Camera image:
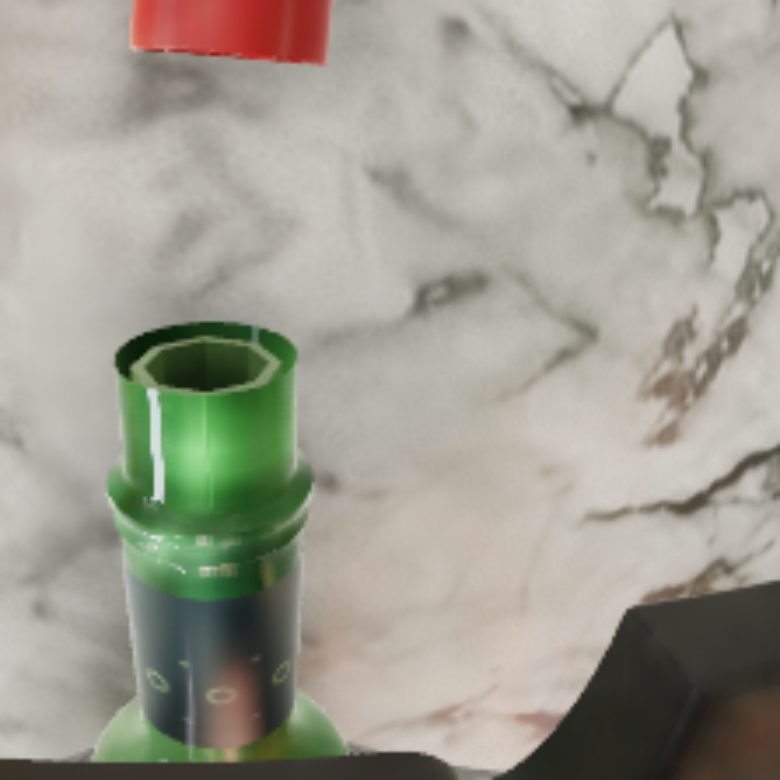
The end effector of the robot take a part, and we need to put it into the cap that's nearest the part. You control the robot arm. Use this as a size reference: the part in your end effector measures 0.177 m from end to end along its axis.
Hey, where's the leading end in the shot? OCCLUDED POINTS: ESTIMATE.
[205, 354]

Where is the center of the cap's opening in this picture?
[228, 55]

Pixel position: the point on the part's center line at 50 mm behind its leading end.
[216, 653]

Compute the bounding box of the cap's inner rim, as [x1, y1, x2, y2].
[133, 48, 324, 64]

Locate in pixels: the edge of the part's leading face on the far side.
[207, 321]

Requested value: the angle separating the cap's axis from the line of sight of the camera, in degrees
88.9°

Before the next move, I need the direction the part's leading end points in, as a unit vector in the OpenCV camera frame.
[-0.03, -0.92, -0.39]

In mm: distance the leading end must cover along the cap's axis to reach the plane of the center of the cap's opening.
35.6 mm

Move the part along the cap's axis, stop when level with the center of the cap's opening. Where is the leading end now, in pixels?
[230, 54]

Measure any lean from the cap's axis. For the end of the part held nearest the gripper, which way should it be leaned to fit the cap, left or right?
left

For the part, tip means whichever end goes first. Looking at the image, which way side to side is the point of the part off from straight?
Left

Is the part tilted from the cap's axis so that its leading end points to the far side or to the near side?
near side

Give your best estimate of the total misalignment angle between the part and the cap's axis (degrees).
6.8°
